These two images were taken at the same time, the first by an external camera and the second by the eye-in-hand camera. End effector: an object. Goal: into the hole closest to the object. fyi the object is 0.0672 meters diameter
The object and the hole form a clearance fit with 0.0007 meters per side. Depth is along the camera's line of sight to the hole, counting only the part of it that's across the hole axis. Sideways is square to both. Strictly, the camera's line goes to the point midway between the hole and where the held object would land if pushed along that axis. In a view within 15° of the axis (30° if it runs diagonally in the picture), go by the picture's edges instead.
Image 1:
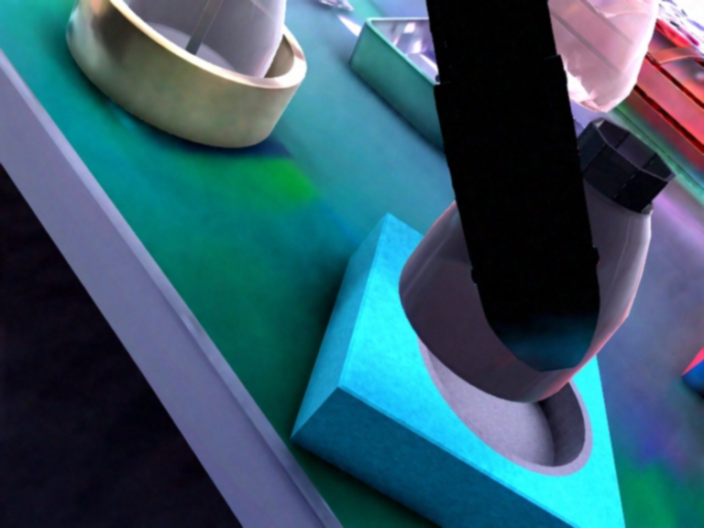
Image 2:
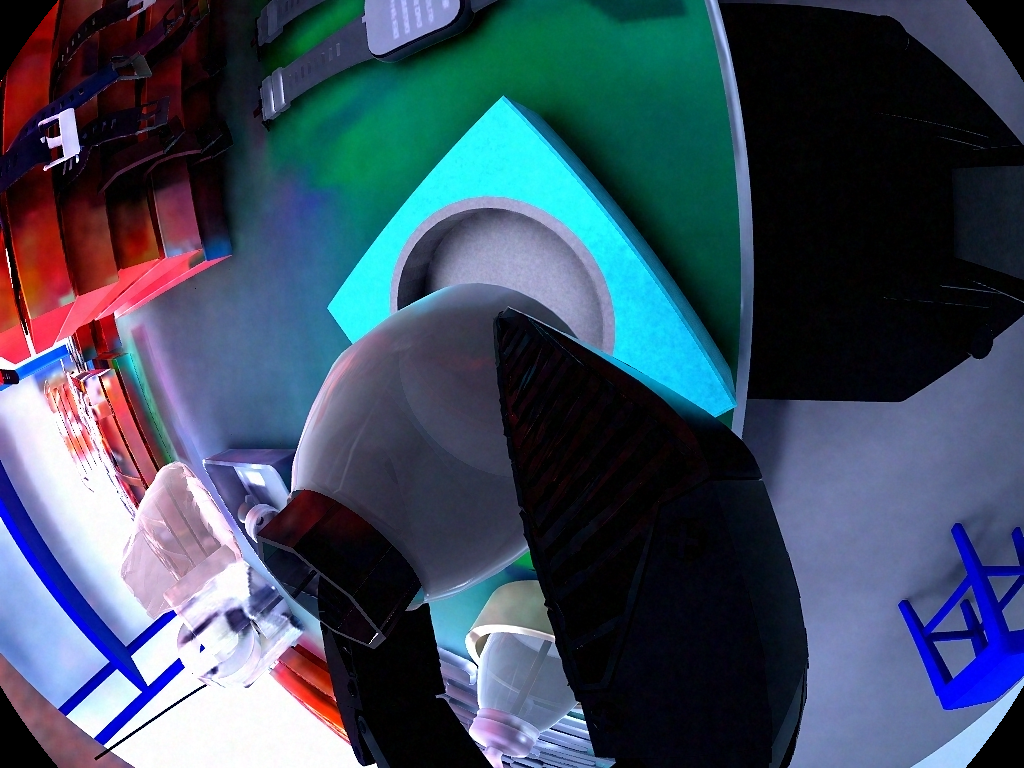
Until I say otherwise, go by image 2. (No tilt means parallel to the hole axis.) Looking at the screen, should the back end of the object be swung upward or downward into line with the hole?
upward
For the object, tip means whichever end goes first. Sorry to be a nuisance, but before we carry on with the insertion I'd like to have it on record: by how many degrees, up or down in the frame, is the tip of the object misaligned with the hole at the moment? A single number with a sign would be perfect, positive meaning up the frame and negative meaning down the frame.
+4°
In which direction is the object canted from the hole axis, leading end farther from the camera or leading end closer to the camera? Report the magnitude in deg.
0°
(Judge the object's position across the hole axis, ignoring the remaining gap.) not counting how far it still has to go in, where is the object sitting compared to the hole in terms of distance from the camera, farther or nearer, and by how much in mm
farther, 10.2 mm
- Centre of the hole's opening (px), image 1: (506, 376)
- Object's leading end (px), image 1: (479, 325)
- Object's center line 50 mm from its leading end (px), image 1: (569, 221)
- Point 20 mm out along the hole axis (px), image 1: (545, 341)
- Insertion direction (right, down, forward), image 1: [-0.52, 0.66, 0.54]
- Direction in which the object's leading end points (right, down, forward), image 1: [-0.46, 0.69, 0.55]
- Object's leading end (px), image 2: (491, 389)
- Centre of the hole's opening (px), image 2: (488, 324)
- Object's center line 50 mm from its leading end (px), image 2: (400, 496)
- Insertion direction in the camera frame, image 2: [0.40, -0.39, 0.83]
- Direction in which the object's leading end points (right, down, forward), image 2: [0.35, -0.45, 0.82]
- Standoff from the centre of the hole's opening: 4.8 mm
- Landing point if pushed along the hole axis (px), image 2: (498, 383)
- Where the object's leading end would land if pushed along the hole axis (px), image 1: (470, 334)
